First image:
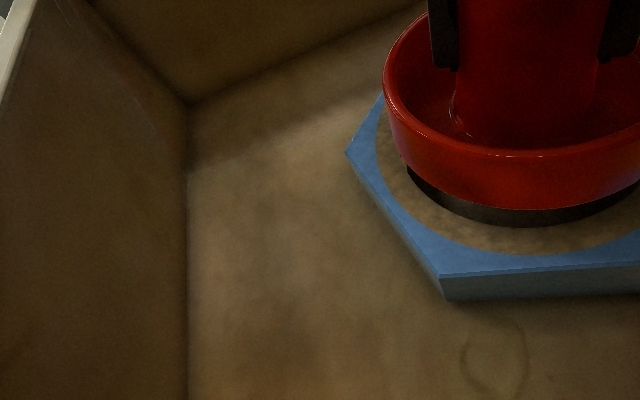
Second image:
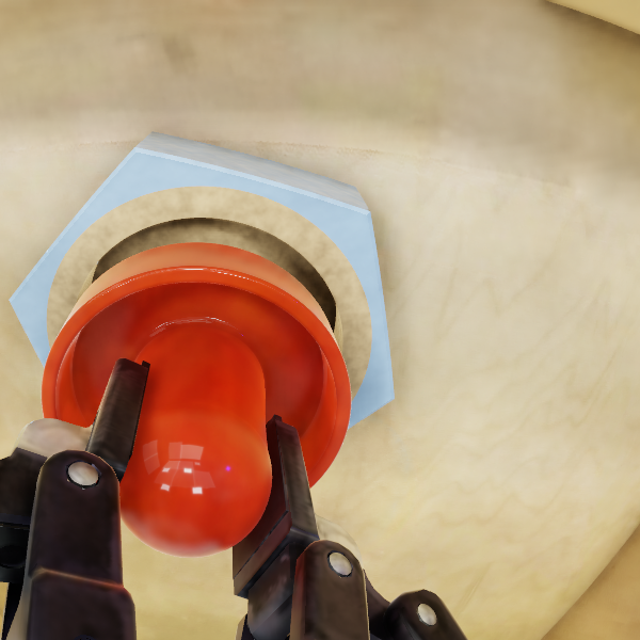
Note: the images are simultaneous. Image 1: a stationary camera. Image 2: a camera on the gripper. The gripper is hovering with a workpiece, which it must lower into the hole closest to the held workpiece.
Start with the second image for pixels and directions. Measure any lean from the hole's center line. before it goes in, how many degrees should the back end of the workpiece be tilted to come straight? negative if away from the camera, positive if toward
-6°

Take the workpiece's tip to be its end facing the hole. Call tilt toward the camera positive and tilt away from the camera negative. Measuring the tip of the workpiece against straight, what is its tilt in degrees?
-6°

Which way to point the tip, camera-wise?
Toward the camera.

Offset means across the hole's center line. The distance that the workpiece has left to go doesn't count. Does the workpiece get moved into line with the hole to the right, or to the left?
right

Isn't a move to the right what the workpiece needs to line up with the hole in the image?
Yes

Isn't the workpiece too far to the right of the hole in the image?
No

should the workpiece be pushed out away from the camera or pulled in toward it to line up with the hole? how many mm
pulled in toward the camera, 3 mm

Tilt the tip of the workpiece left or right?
Right

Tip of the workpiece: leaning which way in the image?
Left
